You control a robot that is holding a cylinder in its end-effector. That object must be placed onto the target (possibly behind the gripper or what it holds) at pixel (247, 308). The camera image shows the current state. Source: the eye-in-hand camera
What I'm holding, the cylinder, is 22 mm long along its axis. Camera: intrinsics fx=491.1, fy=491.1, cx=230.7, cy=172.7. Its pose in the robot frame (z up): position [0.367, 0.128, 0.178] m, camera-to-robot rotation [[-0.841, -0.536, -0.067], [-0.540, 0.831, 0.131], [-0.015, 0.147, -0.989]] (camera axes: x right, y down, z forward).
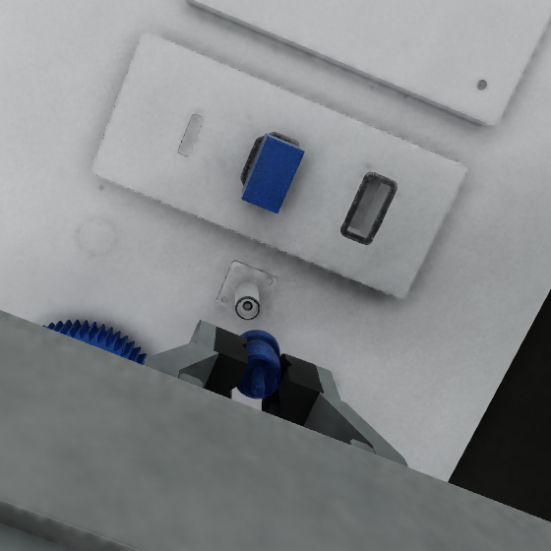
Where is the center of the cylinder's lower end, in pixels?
[255, 350]

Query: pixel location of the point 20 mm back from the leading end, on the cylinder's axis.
[258, 388]

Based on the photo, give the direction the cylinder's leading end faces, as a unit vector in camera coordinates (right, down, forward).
[0.01, -0.15, 0.99]

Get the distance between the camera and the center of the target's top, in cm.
16.9 cm

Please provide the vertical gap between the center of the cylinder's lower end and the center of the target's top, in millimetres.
13 mm

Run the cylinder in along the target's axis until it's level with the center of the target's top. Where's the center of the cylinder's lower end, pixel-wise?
[254, 330]

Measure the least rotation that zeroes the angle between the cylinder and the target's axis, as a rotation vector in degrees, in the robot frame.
[0, 0, 0]

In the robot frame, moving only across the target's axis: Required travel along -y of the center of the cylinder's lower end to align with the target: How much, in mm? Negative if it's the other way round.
5

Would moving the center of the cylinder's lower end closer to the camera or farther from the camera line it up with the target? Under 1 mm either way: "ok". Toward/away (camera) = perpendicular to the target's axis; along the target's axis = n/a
closer

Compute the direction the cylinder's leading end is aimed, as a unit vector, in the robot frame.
[0.00, 0.00, -1.00]

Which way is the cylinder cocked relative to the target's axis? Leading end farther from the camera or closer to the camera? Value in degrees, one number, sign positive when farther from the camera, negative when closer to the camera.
0
